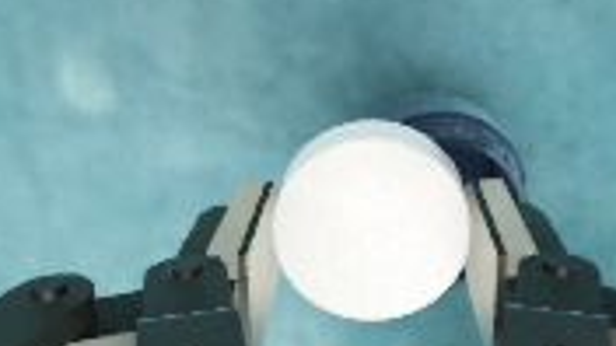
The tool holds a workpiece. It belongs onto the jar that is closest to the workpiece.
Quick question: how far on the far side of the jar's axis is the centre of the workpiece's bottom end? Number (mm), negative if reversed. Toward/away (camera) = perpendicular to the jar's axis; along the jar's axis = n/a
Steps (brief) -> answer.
Leading end at (372, 209), jar at (447, 216)
Gap along the axis ≈ 2.2 mm
Pushed straight on, it lands at (371, 205)
Its miss has a component of 32.7 px towards the camera
Scale that way ≈ 4.23 px/mm
Offset = 32.7 / 4.23 = 7.7 mm
Final answer: -7.7
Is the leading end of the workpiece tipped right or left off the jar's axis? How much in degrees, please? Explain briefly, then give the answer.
Leading end at (372, 209)
10 mm back along its center line: (372, 229)
If it were straight, that would be at (375, 228)
The difference has a component of 3.7 px left
At about 4.95 px/mm, that's 3.7 / 4.95 = 0.7 mm
Its back end leans asin(0.7 / 10) = 4° that way, so its leading end points right
Final answer: right, 4°
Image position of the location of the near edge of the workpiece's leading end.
(343, 124)
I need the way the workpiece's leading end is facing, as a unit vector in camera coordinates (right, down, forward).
[0.00, -0.31, 0.95]
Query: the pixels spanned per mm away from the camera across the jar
4.2
